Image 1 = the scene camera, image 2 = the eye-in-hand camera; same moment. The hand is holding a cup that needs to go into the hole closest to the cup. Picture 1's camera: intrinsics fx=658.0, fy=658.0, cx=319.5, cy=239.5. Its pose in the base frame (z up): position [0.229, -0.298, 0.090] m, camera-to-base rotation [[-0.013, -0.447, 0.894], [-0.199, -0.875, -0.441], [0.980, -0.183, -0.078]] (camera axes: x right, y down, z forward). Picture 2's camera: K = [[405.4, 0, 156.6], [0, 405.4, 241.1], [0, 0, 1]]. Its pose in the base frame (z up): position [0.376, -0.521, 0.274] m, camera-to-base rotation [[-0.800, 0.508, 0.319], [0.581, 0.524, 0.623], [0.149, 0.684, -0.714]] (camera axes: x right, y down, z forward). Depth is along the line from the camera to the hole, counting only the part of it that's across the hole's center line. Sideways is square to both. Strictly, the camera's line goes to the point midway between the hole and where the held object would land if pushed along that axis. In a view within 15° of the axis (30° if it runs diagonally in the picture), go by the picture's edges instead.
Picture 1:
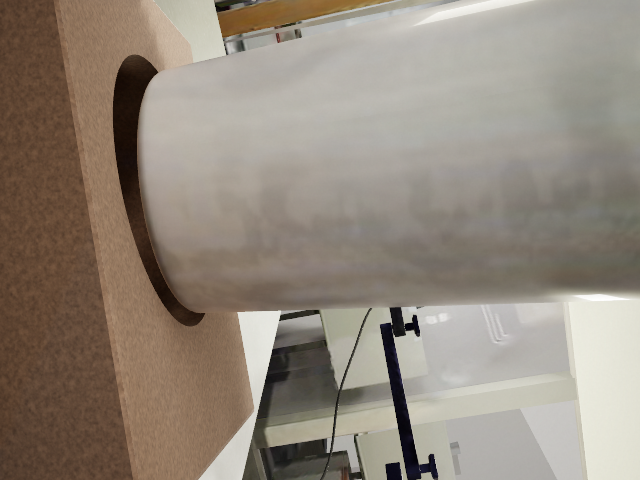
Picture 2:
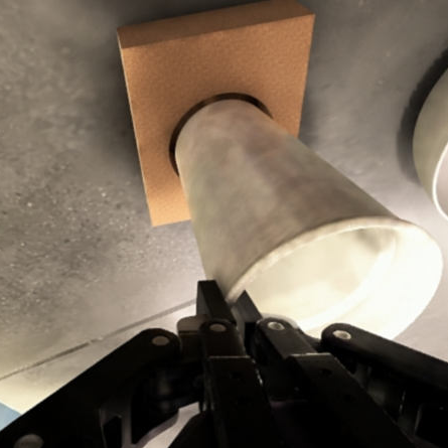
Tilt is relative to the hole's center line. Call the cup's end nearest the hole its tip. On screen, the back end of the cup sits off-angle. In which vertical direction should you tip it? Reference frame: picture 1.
Up
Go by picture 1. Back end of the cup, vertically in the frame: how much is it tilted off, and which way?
4°, down
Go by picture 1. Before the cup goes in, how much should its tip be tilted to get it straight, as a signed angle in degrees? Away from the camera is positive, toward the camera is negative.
-2°
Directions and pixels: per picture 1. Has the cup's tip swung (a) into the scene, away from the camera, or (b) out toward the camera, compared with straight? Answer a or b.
a
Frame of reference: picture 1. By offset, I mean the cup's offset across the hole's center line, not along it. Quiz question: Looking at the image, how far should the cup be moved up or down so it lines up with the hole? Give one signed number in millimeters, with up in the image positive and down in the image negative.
+1.0 mm
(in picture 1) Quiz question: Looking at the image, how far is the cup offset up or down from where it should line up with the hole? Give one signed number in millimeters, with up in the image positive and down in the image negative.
-1.0 mm
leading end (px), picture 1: (181, 193)
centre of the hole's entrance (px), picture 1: (171, 192)
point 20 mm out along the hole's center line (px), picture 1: (242, 178)
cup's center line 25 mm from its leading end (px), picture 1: (271, 182)
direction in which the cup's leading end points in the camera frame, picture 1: [-0.99, 0.12, 0.11]
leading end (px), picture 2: (222, 146)
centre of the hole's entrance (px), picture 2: (222, 145)
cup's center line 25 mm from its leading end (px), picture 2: (233, 164)
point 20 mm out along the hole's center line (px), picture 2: (230, 161)
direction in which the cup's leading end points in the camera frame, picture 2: [-0.17, -0.63, 0.76]
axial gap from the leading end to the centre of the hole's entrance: 2.5 mm
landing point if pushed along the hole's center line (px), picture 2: (221, 144)
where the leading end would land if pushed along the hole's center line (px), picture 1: (172, 195)
